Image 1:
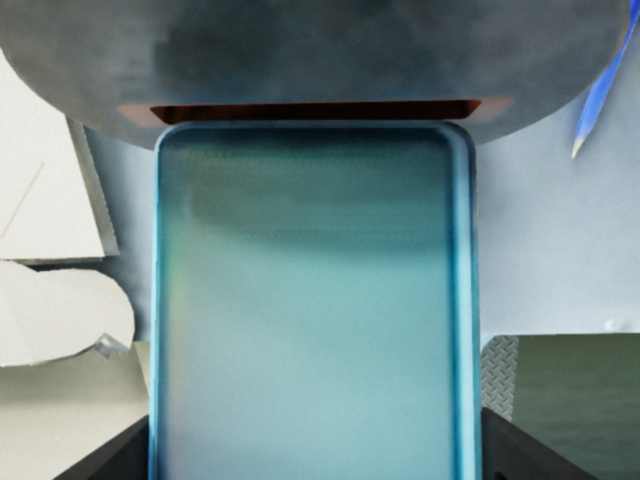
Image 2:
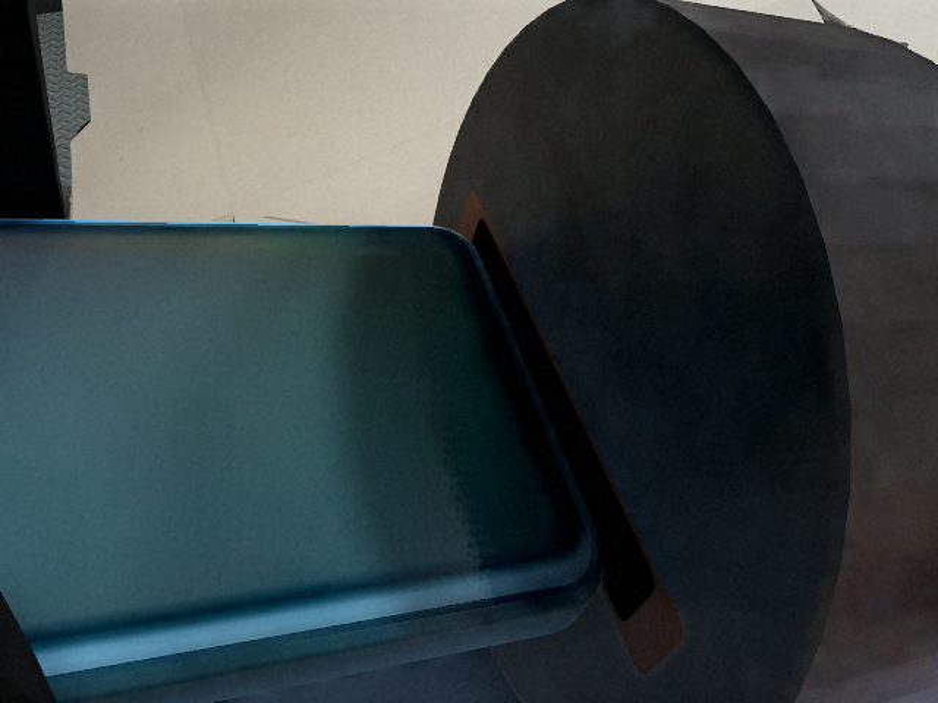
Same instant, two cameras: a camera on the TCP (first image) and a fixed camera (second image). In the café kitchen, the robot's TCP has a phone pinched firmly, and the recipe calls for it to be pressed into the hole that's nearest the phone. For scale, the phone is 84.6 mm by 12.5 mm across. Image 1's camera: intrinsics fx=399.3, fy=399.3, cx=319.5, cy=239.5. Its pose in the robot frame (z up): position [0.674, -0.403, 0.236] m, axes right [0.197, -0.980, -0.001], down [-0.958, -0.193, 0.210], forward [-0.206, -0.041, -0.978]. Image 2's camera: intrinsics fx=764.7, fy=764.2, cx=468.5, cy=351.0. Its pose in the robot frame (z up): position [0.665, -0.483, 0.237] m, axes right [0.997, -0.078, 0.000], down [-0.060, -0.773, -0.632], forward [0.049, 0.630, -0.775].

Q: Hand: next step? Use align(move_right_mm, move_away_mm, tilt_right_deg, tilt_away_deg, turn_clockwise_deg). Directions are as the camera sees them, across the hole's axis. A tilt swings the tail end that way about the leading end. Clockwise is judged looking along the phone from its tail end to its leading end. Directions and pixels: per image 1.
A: align(0.1, -1.7, 1, -1, 0)
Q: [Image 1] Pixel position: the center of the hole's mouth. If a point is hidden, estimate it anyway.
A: [315, 113]
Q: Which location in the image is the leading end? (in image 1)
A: [315, 125]
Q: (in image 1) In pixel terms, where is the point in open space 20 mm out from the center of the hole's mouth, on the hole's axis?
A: [317, 186]
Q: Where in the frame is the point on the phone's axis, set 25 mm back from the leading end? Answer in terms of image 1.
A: [315, 216]
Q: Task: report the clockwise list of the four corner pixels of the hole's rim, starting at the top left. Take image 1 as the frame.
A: [146, 106], [485, 99], [465, 119], [167, 125]
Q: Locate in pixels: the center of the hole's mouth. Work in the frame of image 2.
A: [541, 388]
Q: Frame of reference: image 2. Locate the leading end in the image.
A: [524, 395]
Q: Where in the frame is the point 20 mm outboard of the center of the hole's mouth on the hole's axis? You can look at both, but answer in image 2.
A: [440, 396]
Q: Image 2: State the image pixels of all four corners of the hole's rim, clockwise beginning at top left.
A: [481, 213], [659, 586], [621, 625], [464, 261]
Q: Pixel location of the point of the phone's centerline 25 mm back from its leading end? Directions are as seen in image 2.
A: [394, 404]
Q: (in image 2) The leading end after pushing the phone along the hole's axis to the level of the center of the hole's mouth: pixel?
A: [537, 394]
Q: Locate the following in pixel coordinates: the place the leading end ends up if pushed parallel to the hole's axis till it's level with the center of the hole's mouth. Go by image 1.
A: [315, 115]
